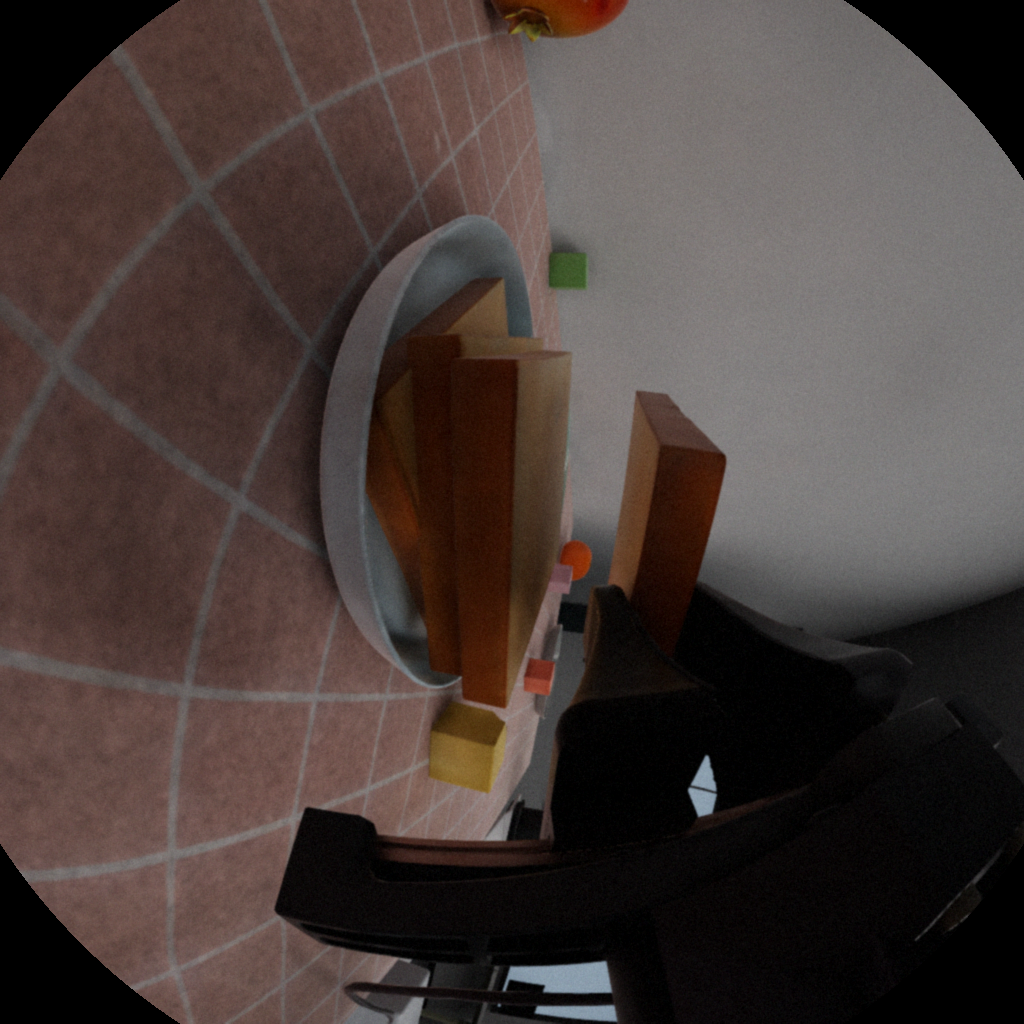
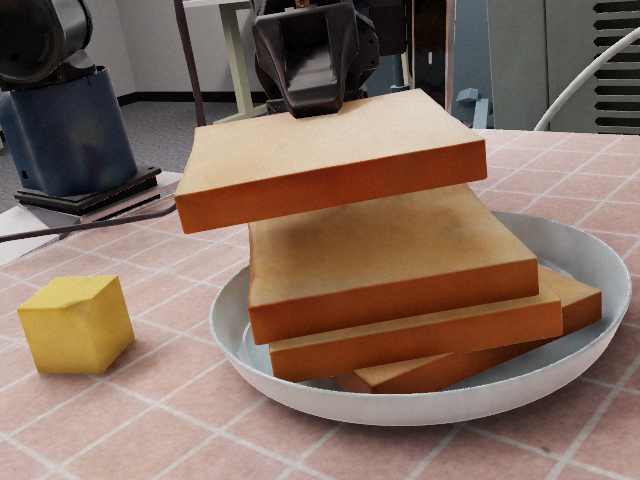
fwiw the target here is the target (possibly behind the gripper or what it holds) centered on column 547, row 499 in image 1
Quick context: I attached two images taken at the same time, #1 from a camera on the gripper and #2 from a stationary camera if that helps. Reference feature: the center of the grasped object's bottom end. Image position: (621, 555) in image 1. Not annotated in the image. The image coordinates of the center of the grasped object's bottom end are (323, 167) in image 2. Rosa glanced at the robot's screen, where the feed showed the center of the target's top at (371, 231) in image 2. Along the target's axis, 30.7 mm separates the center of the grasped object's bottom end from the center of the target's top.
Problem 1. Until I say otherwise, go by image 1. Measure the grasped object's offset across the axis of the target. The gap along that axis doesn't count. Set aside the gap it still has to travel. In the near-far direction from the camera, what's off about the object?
It's too far from the camera.

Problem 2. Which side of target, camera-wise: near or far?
Far.

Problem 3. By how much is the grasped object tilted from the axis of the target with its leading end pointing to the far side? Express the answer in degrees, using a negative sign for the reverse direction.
-0.7

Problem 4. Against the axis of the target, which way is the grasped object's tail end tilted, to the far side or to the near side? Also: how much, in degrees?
far side, 0.7°

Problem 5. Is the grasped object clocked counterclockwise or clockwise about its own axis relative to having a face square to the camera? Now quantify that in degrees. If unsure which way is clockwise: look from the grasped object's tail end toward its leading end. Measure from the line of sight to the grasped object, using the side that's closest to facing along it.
counterclockwise, 27.9°

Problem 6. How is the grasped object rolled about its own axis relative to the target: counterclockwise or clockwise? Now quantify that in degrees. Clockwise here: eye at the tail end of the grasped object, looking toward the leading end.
clockwise, 0.7°

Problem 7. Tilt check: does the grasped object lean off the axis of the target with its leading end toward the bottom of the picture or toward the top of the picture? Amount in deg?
up, 0.6°

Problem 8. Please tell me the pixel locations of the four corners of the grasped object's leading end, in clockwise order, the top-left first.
(635, 389), (660, 445), (585, 766), (605, 595)

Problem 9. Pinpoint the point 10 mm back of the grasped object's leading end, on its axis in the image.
(647, 558)

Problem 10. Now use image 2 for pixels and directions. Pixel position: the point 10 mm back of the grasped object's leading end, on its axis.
(319, 144)

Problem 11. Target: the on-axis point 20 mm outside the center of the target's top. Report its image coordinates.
(366, 188)

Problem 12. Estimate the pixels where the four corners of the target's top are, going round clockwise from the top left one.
(246, 212), (460, 176), (542, 257), (247, 309)

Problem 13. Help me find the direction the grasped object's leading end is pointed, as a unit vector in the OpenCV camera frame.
[0.16, 0.92, 0.36]

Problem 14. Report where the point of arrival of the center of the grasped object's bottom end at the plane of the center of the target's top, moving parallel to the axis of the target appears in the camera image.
(333, 233)

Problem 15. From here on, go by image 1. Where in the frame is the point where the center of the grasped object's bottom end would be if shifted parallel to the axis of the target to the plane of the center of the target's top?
(542, 544)
